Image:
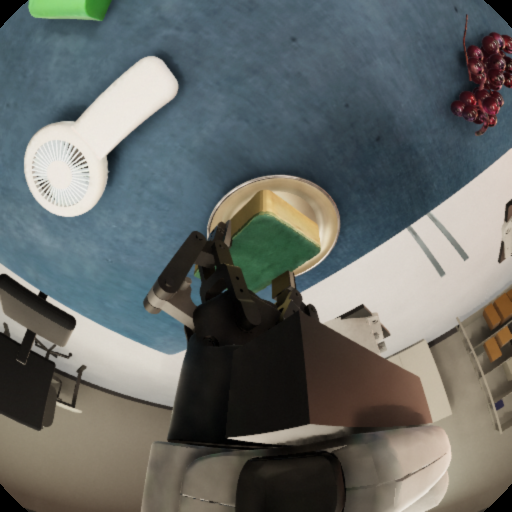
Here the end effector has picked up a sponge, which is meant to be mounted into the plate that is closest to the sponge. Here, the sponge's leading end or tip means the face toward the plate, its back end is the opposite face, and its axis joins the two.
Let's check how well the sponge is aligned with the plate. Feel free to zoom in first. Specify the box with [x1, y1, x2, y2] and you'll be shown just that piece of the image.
[110, 80, 420, 390]
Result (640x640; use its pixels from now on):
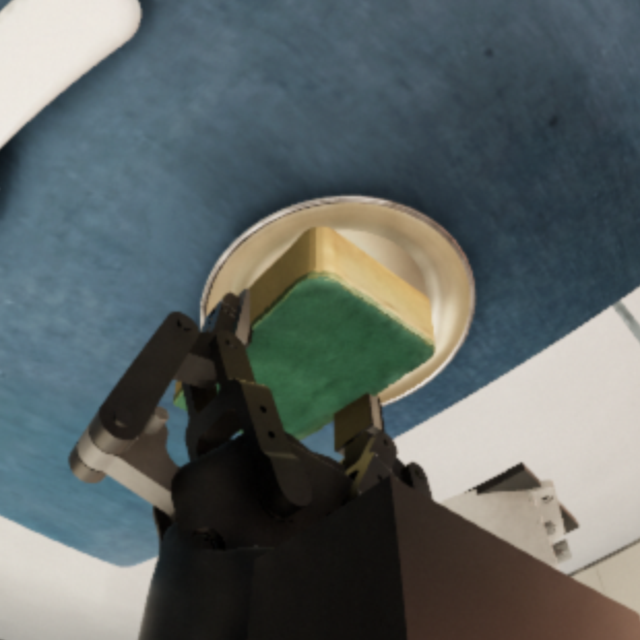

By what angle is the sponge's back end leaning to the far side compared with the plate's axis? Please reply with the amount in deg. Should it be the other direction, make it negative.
7

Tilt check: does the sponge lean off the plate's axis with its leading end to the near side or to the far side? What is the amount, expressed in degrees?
7 deg to the near side

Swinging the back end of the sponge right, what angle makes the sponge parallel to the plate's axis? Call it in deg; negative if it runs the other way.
6

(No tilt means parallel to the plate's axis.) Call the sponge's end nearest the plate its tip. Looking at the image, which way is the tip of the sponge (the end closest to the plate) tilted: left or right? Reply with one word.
right

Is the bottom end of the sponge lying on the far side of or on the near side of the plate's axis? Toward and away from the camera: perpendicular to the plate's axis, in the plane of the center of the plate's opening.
Near side

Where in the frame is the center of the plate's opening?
(341, 326)

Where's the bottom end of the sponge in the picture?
(298, 331)

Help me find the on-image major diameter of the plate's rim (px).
265

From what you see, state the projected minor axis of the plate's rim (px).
206

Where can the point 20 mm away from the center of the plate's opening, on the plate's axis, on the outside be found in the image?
(347, 353)

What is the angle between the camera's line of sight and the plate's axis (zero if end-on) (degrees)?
40

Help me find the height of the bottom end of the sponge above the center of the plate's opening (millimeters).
12.7

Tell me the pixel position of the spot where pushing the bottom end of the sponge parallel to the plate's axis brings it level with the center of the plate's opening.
(296, 314)
